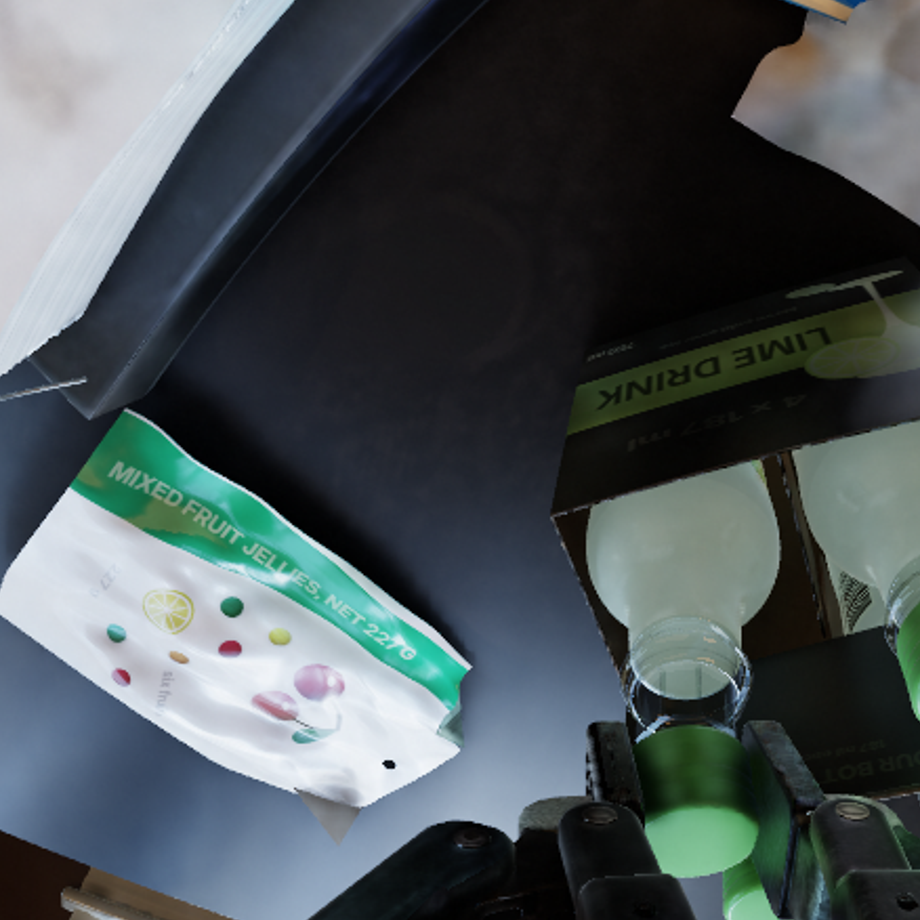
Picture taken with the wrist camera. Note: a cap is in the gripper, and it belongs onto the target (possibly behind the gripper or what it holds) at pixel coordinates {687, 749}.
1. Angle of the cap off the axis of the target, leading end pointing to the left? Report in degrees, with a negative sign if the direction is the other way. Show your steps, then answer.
Leading end at (684, 766)
10 mm back along its center line: (689, 809)
If it were straight, that would be at (684, 806)
The difference has a component of 5.1 px to the right
At about 5.43 px/mm, that's 5.1 / 5.43 = 0.9 mm
Its tail end leans asin(0.9 / 10) = 5° that way, so its leading end points to the left
Final answer: 5
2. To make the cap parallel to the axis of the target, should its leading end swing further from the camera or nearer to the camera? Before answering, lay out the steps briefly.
Leading end at (684, 766)
10 mm back along its center line: (689, 809)
If it were straight, that would be at (684, 806)
The difference has a component of 3.2 px further from the camera
At about 3.54 px/mm, that's 3.2 / 3.54 = 0.9 mm
Its tail end leans asin(0.9 / 10) = 5° that way, so its leading end points nearer to the camera
Final answer: Further
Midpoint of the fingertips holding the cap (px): (682, 767)
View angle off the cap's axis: 52°
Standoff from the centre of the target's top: 4.5 mm
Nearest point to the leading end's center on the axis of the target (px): (687, 766)
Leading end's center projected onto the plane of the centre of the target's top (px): (684, 749)
